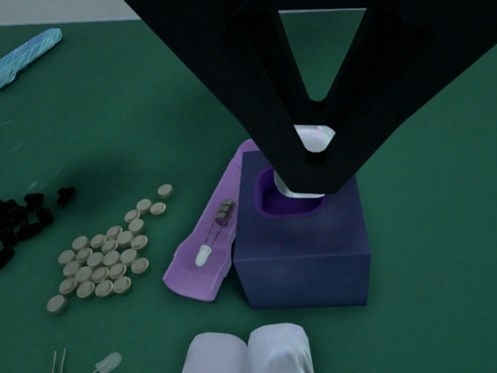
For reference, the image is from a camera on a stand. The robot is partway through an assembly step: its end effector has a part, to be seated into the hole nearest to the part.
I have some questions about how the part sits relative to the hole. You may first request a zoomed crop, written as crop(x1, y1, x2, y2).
crop(220, 90, 390, 260)
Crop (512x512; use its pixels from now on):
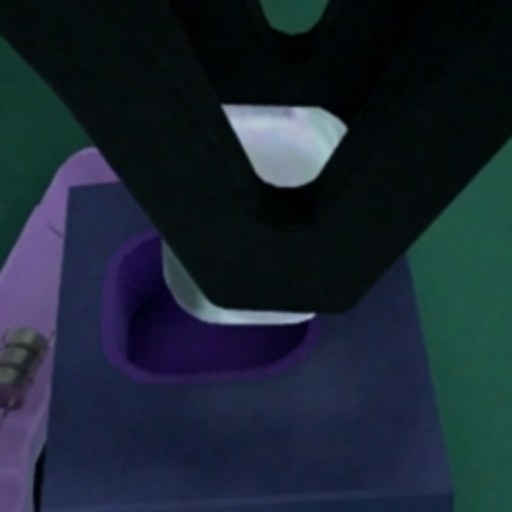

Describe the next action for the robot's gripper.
Tilt the part's rear end 7.0 degrees left, pivoting on its bottom. Move the part 0.0050 m left and 0.0037 m to the far side. Then slide it straight in.

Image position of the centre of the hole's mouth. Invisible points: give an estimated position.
(208, 296)

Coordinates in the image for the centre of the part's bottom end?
(249, 274)

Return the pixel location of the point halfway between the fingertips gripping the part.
(283, 230)

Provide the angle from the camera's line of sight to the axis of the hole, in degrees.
42.7 degrees

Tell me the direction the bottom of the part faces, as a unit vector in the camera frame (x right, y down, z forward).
[0.06, 0.68, 0.73]

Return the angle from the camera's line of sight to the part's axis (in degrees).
44.1 degrees

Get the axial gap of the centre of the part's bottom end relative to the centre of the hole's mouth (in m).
0.0068 m

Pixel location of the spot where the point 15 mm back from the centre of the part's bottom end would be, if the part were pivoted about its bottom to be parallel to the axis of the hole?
(238, 174)

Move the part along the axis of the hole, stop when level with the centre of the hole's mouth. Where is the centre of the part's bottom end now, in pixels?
(254, 313)

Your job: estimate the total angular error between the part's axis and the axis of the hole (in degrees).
7.0 degrees
